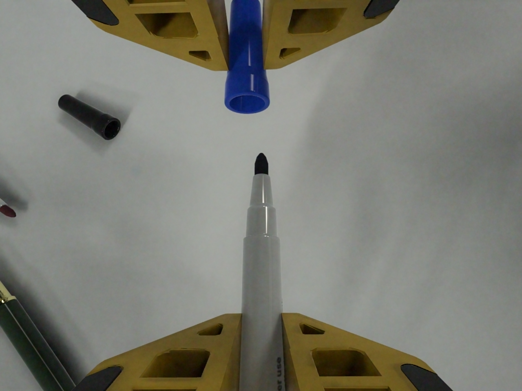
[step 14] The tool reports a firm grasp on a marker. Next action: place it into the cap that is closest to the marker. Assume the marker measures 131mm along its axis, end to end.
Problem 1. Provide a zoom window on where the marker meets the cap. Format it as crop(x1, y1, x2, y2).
crop(130, 40, 330, 240)
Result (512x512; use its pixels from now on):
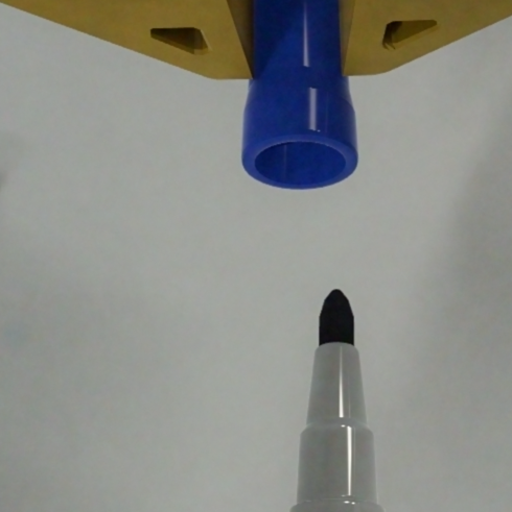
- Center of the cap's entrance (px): [300, 164]
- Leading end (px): [336, 290]
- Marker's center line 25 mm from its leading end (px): [337, 476]
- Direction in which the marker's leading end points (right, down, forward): [0.00, -0.94, 0.35]

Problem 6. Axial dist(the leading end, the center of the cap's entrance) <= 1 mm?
No
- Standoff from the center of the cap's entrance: 11.6 mm
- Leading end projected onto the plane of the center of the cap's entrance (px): [334, 207]

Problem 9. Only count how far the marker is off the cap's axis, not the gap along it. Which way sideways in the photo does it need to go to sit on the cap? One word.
left

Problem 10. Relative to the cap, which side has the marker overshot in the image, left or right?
Right

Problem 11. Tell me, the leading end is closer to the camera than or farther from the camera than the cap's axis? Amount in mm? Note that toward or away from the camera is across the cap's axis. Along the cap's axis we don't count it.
Farther, 12.0 mm

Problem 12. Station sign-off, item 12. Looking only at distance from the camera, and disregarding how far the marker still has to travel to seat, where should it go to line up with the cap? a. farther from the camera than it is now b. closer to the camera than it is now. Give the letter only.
b

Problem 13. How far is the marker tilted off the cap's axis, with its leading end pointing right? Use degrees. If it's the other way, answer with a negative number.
1

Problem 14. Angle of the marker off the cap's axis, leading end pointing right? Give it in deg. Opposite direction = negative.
1

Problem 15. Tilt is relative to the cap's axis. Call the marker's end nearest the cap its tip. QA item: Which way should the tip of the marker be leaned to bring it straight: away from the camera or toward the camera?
The tip should be leaned 9° toward the camera.
